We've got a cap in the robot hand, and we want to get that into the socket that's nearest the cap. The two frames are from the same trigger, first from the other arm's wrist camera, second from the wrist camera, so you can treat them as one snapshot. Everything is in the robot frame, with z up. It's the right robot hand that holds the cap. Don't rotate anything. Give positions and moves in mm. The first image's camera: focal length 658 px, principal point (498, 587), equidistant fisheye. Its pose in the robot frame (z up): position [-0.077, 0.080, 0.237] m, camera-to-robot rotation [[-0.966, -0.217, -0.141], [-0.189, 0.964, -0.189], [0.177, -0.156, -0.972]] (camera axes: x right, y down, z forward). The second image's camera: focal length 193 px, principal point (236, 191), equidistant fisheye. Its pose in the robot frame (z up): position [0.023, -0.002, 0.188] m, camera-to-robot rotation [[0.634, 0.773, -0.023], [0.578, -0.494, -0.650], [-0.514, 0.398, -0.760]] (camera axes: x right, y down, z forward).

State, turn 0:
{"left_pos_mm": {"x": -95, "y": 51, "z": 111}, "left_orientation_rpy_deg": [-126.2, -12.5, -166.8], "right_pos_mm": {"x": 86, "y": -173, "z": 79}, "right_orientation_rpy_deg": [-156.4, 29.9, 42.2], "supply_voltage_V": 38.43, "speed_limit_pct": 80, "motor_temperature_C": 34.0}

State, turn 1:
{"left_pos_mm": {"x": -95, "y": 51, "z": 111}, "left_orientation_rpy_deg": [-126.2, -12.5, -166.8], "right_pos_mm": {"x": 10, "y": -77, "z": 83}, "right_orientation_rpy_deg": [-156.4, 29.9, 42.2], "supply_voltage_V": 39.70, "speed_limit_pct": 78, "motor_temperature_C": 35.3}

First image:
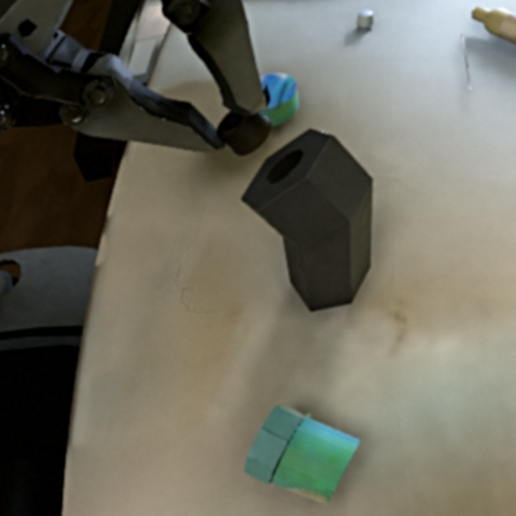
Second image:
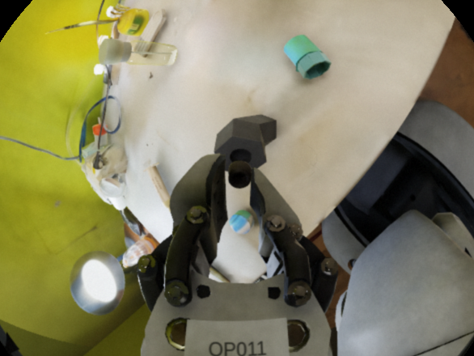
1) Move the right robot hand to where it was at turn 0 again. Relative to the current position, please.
{"x": 76, "y": -96, "z": -4}
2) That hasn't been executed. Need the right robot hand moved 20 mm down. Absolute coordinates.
{"x": 10, "y": -77, "z": 63}
